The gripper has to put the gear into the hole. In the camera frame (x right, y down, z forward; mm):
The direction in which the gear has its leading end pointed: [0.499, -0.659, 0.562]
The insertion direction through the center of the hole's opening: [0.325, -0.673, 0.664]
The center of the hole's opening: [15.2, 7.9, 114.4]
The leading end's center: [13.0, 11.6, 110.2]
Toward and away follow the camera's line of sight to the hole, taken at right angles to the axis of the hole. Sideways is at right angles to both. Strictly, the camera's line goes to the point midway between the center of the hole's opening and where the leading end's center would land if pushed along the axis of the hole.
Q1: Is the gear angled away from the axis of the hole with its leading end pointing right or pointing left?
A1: Right
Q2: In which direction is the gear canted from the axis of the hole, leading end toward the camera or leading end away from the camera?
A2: Toward
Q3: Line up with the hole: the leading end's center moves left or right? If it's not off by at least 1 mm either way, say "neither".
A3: neither
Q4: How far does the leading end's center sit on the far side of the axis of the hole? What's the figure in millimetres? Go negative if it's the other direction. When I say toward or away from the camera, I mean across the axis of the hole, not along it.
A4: -0.4
